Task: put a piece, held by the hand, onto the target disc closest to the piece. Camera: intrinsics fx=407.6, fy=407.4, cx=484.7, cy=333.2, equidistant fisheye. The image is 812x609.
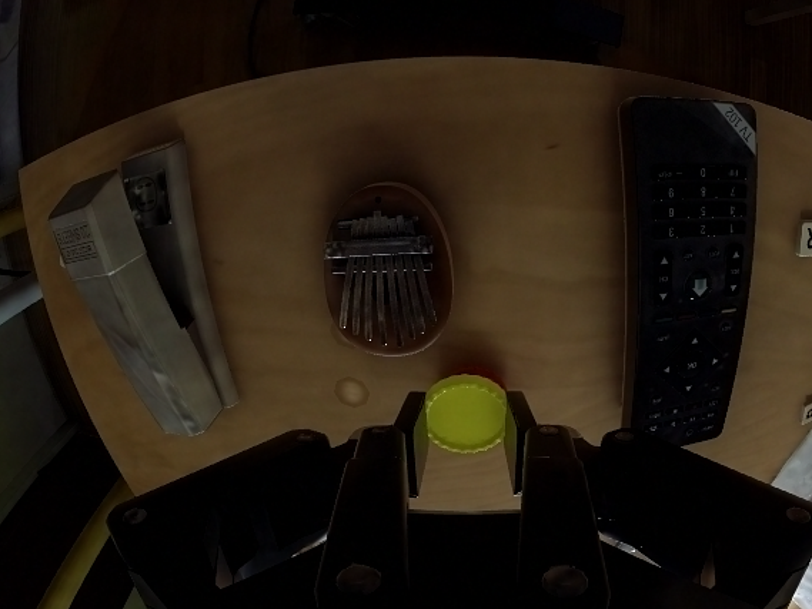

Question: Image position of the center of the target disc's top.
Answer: x=474, y=404
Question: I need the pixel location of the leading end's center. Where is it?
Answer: x=466, y=410
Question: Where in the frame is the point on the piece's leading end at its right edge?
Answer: x=510, y=409
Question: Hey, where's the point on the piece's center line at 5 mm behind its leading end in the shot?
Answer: x=466, y=419
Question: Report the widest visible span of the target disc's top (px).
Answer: 70
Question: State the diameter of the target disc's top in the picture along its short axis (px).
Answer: 55
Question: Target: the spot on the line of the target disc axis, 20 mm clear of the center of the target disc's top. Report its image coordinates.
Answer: x=475, y=433
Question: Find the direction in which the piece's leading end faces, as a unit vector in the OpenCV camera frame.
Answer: [-0.03, -0.46, 0.89]
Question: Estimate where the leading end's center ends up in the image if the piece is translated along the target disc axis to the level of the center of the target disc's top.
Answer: x=466, y=364
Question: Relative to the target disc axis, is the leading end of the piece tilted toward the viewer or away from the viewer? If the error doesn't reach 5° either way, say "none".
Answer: none
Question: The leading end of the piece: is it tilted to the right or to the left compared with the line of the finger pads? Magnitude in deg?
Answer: 0°
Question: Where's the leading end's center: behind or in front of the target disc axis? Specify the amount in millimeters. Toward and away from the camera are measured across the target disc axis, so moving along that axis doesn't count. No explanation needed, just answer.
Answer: 22 mm in front
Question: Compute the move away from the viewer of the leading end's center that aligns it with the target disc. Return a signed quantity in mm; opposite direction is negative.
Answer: 22
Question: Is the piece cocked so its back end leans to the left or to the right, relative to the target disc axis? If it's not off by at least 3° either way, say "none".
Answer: none
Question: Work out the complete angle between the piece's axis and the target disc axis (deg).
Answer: 1
